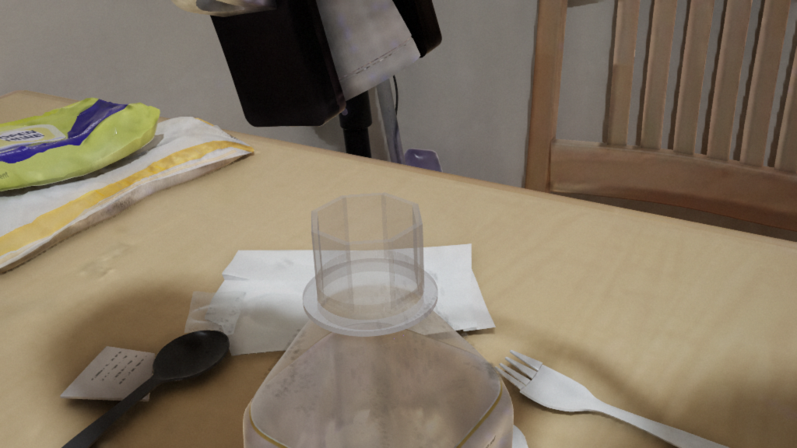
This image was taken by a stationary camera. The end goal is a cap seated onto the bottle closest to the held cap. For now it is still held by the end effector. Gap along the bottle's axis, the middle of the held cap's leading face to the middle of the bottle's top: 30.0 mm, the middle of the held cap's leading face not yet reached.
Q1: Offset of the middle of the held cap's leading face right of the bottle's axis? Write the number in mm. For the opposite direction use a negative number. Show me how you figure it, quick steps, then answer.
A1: Leading end at [354, 88], bottle at [365, 217]
Gap along the axis ≈ 30.0 mm
Pushed straight on, it lands at [361, 211]
Its miss has a component of 3.9 px left
Scale that way ≈ 4.36 px/mm
Offset = 3.9 / 4.36 = 0.9 mm
Final answer: -0.9

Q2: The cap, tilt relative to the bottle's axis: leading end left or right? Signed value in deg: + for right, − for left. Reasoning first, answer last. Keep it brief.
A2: Leading end at [354, 88]
10 mm back along its center line: [332, 45]
If it were straight, that would be at [351, 42]
The difference has a component of 18.8 px left
At about 4.73 px/mm, that's 18.8 / 4.73 = 4.0 mm
Its tail end leans asin(4.0 / 10) = 24° that way, so its leading end points right
Final answer: 24

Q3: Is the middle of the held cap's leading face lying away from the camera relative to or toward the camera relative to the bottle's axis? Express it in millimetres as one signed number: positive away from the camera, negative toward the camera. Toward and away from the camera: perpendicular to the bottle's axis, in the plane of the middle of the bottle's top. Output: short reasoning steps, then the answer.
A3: Leading end at [354, 88], bottle at [365, 217]
Gap along the axis ≈ 30.0 mm
Pushed straight on, it lands at [361, 211]
Its miss has a component of 5.7 px away from the camera
Scale that way ≈ 1.97 px/mm
Offset = 5.7 / 1.97 = 2.9 mm
Final answer: 2.9

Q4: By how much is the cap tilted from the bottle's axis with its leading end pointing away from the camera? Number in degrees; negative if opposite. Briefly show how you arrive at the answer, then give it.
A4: If it were straight, the cap would be seen about 71° from end-on
It's seen about 84° from end-on
Its tail end leans 84 - 71 = 13° away from the camera, so its leading end points toward the camera
Final answer: -13

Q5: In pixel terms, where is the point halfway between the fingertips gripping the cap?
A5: [352, 87]

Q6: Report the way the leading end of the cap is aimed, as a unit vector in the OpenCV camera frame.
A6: [0.44, 0.86, 0.25]

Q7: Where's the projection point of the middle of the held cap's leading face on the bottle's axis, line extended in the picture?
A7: [358, 92]

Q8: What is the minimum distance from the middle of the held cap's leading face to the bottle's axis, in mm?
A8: 3.0 mm
